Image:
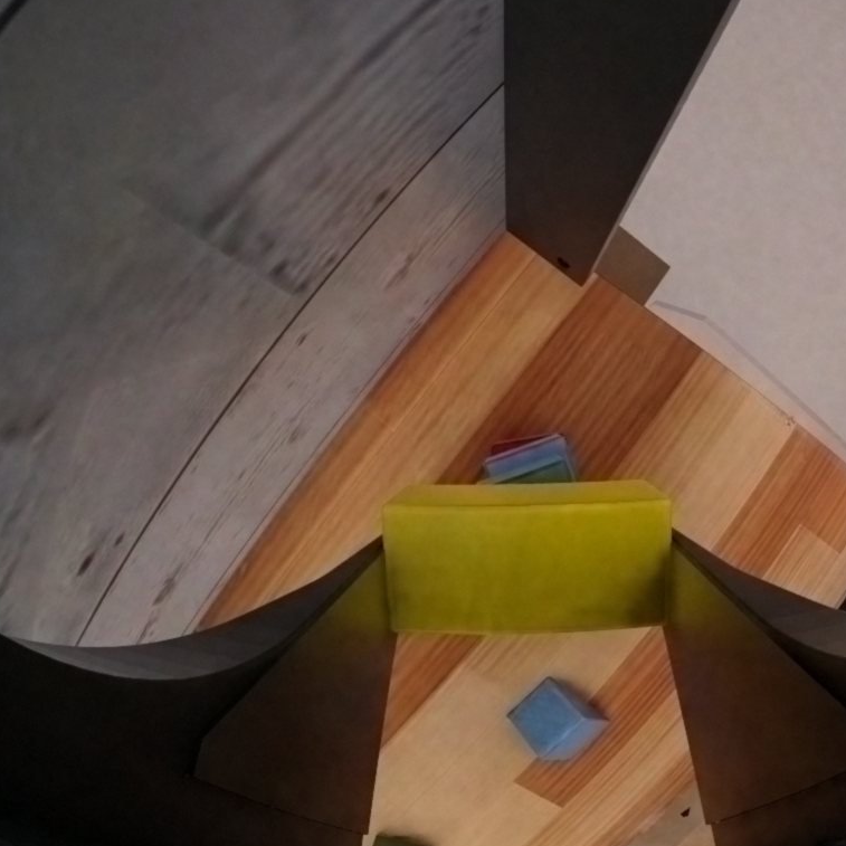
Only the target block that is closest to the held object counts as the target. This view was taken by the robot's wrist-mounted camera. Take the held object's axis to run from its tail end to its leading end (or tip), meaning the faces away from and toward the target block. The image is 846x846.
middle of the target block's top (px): (534, 522)
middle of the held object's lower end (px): (527, 538)
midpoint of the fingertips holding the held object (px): (524, 540)
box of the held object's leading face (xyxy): [406, 478, 646, 591]
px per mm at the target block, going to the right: 3.5

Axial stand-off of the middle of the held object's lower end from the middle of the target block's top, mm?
Can't tell exactly from nearly end-on: roughly 7 to 25 mm. A look from the side would settle it.
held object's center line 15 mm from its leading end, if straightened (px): (529, 551)
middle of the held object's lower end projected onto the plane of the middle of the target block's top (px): (525, 524)

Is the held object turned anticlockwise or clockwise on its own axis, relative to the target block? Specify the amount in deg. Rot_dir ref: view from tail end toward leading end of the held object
19° clockwise

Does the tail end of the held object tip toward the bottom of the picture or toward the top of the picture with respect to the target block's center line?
down

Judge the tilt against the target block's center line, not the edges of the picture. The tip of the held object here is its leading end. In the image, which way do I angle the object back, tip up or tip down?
Tip down

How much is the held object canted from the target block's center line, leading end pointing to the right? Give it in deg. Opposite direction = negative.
+1

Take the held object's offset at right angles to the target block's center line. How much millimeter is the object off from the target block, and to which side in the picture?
3 mm to the left

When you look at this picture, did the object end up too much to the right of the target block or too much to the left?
left
